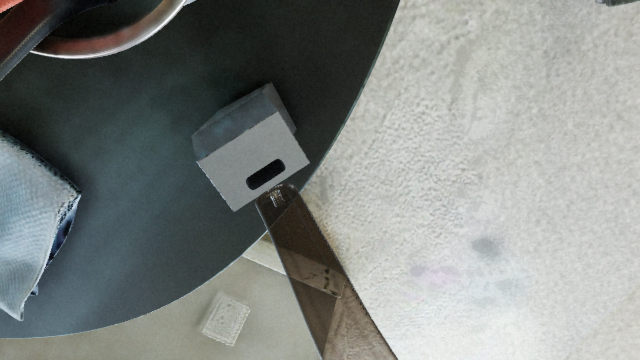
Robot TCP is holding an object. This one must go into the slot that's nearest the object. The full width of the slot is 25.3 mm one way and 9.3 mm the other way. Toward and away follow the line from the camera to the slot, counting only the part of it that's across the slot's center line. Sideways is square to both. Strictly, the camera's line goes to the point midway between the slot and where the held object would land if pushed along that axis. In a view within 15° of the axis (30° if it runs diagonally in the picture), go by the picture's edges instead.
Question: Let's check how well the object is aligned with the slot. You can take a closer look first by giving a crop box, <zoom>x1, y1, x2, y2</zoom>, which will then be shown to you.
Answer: <zoom>170, 120, 340, 290</zoom>
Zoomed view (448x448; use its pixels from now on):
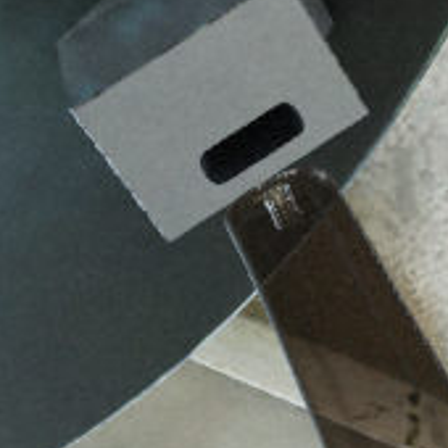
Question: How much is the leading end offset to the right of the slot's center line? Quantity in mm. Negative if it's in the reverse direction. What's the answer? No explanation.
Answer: -1
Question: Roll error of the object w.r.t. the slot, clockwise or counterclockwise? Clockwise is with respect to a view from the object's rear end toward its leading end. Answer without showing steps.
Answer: clockwise
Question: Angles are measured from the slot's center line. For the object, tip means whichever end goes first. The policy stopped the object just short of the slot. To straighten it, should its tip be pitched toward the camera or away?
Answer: Its tip should be pitched toward the camera.
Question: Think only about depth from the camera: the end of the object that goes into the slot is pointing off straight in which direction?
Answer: Away from the camera
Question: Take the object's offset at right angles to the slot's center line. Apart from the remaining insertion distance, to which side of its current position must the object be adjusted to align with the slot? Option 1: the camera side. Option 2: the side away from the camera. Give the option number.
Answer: 2
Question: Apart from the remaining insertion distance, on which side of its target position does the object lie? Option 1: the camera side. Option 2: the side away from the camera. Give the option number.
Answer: 1
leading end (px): (272, 190)
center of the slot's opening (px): (252, 143)
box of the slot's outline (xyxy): [193, 97, 309, 189]
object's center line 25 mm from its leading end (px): (294, 232)
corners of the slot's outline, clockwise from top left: (193, 158), (289, 97), (309, 128), (215, 189)
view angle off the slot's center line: 23.1 deg
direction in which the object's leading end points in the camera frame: [-0.25, -0.28, 0.93]
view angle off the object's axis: 20.3 deg
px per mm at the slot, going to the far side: 4.1
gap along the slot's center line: 32 mm
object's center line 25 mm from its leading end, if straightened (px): (299, 241)
